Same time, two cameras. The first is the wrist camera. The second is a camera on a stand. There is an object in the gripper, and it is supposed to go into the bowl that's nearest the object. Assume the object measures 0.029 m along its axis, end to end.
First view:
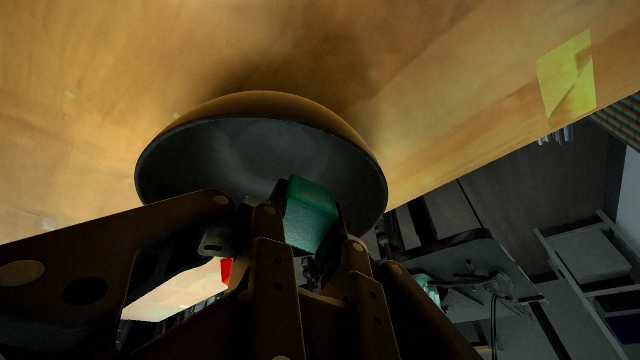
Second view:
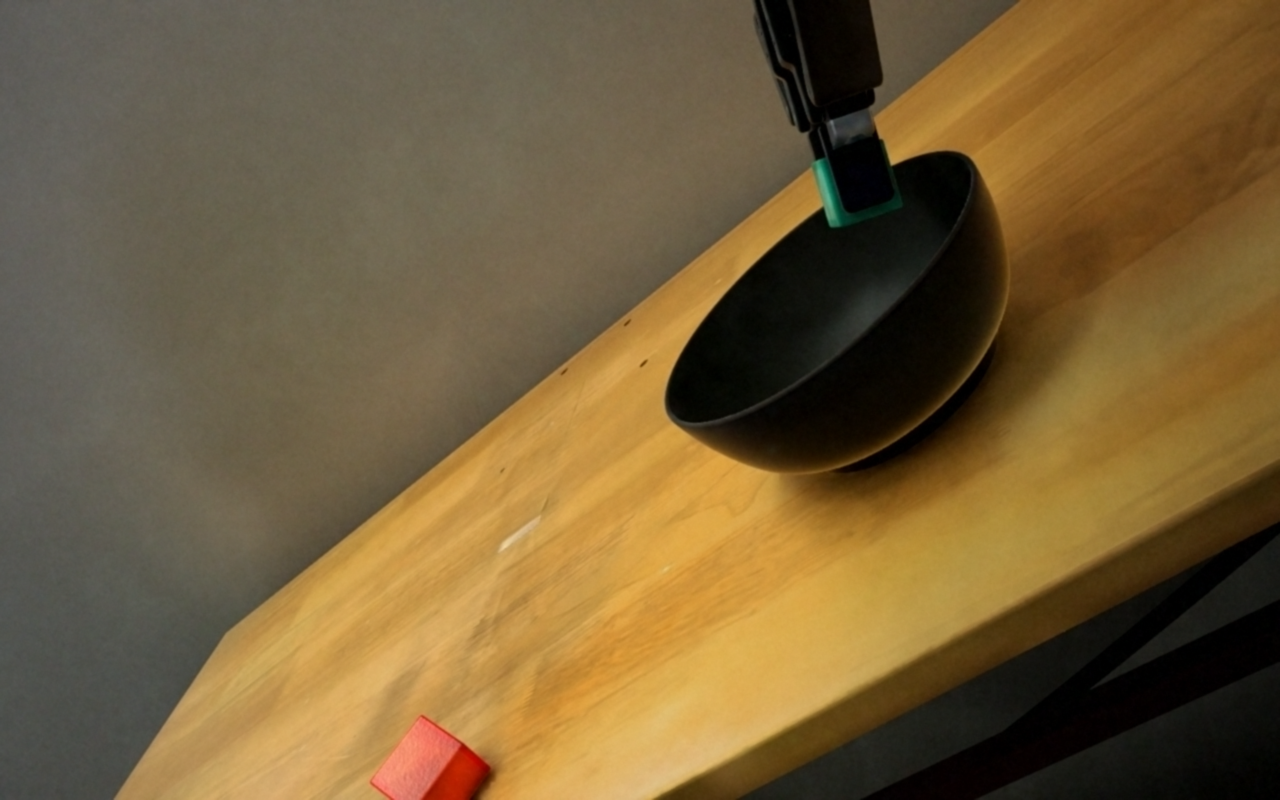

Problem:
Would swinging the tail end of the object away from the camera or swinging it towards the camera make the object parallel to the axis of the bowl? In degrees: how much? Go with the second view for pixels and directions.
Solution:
Towards, 14°
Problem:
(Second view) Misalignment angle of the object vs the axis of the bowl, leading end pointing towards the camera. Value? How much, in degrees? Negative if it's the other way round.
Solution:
14
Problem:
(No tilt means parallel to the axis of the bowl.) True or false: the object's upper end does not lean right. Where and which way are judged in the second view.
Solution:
false
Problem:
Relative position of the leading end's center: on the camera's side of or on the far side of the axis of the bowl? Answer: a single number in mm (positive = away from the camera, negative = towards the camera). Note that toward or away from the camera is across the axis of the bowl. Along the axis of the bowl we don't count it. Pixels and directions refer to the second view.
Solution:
-6
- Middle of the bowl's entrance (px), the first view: (270, 213)
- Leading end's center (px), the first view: (303, 199)
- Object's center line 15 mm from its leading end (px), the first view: (302, 212)
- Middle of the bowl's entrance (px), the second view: (807, 284)
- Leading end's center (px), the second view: (865, 217)
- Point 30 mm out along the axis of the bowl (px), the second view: (764, 235)
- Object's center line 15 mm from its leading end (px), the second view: (855, 183)
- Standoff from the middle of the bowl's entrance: 8 mm
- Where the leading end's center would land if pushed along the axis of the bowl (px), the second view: (877, 231)
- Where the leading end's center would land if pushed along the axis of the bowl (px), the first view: (303, 189)
